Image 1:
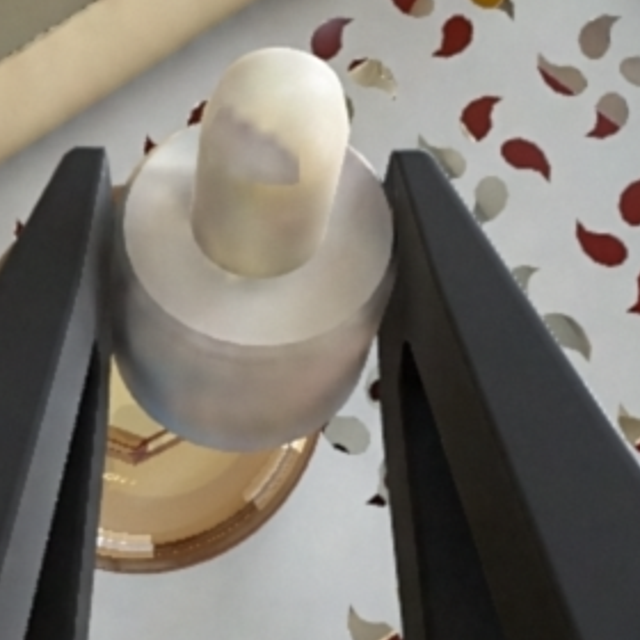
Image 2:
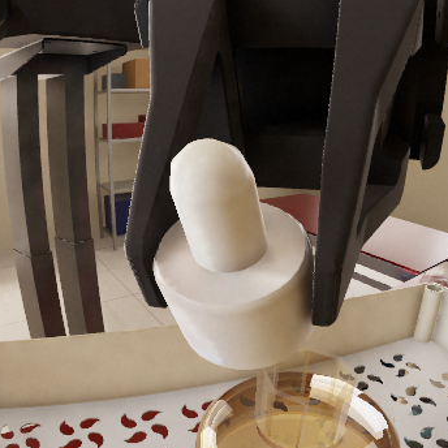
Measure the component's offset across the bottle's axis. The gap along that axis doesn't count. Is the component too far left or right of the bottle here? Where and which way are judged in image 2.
left

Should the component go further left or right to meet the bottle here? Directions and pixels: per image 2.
right

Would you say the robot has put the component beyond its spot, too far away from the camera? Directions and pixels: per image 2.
No

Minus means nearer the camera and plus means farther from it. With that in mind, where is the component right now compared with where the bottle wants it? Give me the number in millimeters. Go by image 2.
-3 mm

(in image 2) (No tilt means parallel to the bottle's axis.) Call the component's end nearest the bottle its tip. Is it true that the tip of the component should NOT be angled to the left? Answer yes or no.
no

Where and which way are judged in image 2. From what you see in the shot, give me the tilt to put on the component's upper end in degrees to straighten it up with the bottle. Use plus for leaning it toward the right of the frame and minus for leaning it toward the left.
4°

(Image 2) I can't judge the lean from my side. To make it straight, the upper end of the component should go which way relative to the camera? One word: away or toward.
away
